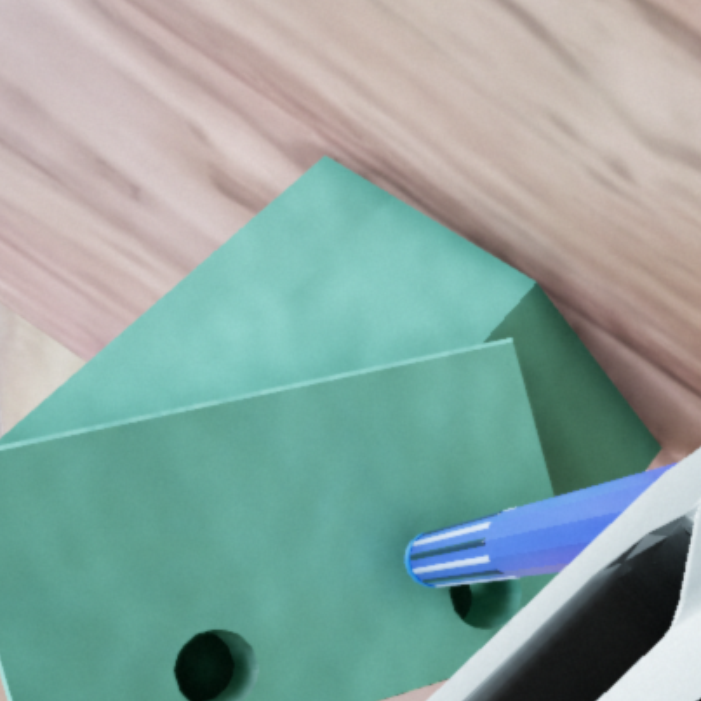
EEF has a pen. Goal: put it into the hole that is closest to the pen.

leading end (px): (429, 560)
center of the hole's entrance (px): (485, 591)
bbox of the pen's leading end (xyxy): [401, 532, 456, 587]
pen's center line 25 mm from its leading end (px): (484, 549)
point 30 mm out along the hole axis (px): (574, 582)
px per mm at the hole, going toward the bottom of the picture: 8.0
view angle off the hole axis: 18°
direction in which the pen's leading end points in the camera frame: [-0.36, 0.04, 0.93]
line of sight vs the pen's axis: 13°
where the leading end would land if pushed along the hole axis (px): (423, 561)
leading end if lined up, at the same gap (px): (492, 591)

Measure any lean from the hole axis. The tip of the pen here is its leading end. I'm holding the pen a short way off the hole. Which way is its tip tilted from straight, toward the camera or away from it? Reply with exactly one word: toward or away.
away

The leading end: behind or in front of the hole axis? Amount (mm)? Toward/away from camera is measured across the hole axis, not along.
in front, 7.3 mm

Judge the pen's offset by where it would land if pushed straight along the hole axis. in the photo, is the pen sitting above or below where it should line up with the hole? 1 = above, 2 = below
1

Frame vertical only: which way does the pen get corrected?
Toward the bottom
